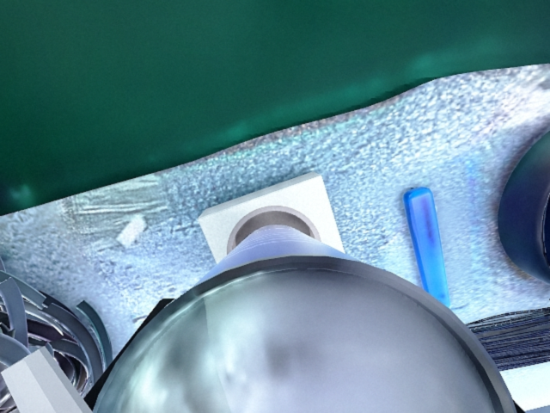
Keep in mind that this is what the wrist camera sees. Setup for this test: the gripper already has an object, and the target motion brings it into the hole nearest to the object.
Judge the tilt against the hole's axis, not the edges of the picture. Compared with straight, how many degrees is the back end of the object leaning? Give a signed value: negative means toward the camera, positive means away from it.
-15°
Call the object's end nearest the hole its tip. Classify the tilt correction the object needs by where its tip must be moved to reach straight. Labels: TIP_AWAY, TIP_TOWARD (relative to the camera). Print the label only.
TIP_TOWARD
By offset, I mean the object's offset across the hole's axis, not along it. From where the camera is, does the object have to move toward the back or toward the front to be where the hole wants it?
front
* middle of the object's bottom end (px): (276, 269)
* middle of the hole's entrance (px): (274, 252)
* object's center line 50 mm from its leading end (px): (279, 286)
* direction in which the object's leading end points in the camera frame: [-0.02, 0.04, 1.00]
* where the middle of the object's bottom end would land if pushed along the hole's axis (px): (275, 261)
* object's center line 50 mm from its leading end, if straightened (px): (281, 308)
